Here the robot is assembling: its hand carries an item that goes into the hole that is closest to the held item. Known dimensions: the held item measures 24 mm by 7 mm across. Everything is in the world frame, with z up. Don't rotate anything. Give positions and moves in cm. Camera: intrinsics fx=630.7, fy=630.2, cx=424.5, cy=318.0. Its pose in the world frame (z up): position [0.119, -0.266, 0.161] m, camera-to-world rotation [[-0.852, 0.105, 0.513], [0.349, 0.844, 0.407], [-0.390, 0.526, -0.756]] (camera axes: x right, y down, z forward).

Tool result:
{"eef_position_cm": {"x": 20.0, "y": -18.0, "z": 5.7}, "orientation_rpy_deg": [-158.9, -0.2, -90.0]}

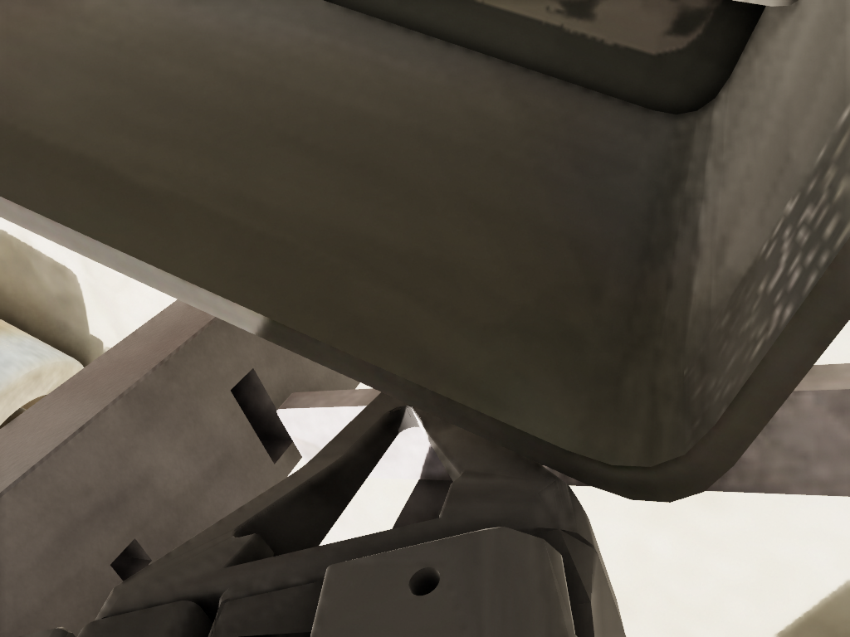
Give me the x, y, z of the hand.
{"x": 20.0, "y": -18.0, "z": 5.7}
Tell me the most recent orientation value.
[-158.9, -0.2, -90.0]
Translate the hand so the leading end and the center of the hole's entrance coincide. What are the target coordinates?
{"x": 21.7, "y": -18.3, "z": 5.2}
